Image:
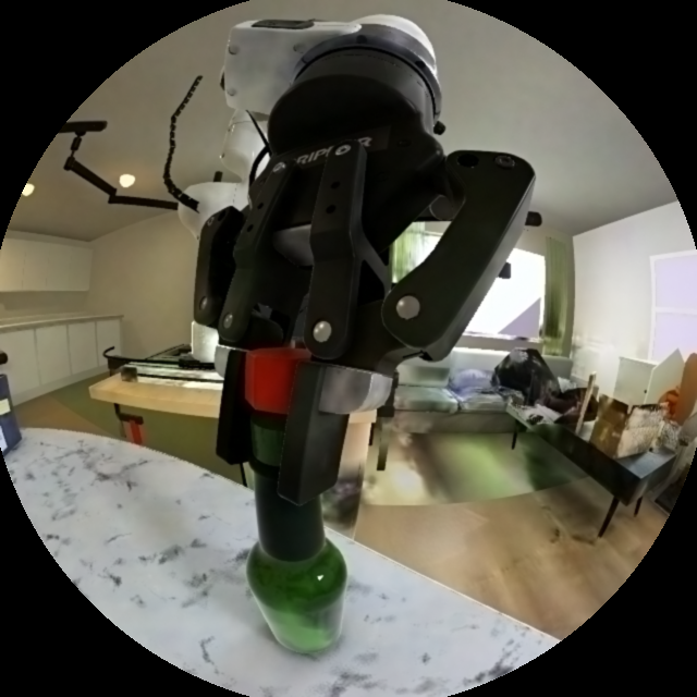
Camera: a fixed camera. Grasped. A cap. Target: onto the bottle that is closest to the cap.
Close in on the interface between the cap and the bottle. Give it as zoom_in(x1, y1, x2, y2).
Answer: zoom_in(200, 340, 350, 490)
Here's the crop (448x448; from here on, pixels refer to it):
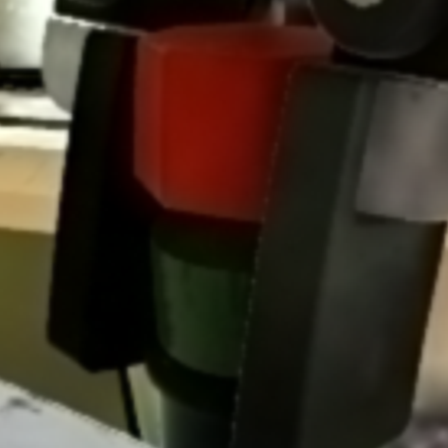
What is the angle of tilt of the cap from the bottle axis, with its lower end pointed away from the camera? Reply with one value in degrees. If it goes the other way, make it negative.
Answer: 0
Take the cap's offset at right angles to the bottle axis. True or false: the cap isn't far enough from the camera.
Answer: False
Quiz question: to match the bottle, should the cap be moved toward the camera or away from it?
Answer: Toward it
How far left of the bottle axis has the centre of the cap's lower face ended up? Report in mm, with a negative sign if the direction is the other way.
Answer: -0.9
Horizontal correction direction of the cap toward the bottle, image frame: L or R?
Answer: L
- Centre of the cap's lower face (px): (255, 177)
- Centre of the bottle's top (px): (248, 227)
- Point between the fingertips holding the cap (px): (218, 396)
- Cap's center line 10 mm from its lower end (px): (256, 82)
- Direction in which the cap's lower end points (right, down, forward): [-0.06, 0.99, 0.12]
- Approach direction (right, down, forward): [-0.06, 0.99, 0.13]
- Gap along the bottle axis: 4.8 mm
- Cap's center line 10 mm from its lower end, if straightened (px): (255, 82)
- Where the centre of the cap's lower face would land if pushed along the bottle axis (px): (256, 220)
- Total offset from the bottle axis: 2.2 mm
